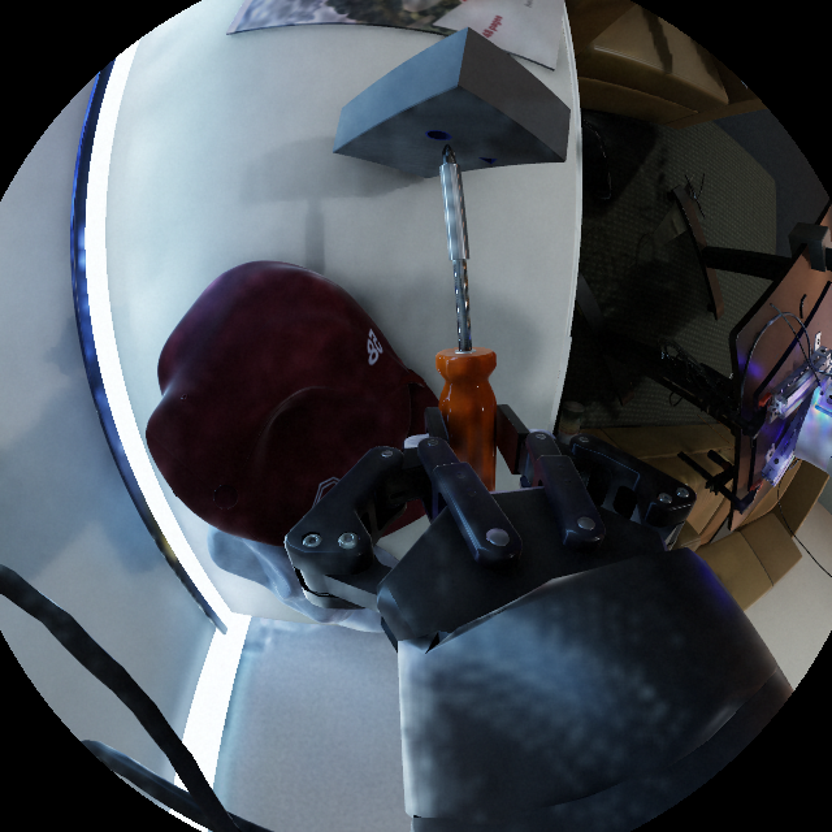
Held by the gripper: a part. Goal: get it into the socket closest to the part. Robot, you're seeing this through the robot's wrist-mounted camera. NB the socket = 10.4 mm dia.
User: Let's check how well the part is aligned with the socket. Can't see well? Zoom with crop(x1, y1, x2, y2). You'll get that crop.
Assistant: crop(390, 90, 520, 220)
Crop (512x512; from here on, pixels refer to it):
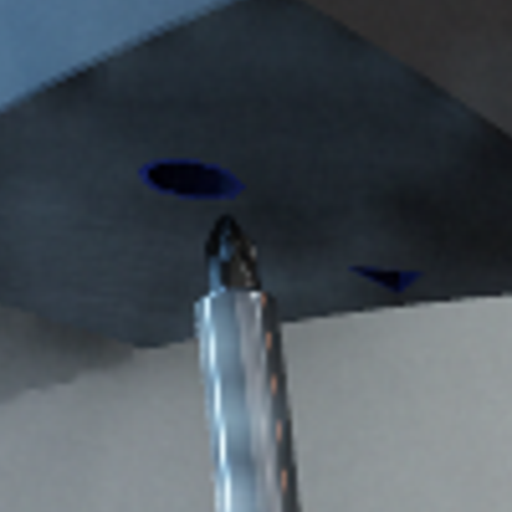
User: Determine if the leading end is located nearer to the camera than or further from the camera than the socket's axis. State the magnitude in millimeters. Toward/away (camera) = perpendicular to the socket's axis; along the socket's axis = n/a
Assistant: further, 1.4 mm
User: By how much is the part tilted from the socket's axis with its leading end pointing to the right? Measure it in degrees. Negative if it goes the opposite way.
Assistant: -14
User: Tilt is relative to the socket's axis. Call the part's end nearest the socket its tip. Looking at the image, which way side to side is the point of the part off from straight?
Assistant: Left
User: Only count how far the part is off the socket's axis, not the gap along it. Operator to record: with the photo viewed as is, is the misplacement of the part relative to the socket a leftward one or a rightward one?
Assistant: Rightward
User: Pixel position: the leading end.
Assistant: (225, 216)
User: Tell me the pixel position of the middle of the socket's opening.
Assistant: (191, 180)
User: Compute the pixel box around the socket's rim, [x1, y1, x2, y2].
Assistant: [147, 162, 234, 197]
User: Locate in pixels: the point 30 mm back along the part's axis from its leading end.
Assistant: (250, 432)
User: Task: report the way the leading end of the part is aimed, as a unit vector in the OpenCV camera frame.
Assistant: [-0.09, -0.92, -0.37]
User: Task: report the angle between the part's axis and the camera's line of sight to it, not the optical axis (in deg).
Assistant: 64°
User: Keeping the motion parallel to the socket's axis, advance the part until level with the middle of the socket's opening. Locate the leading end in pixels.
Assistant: (229, 190)
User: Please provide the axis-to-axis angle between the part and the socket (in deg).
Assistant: 14°
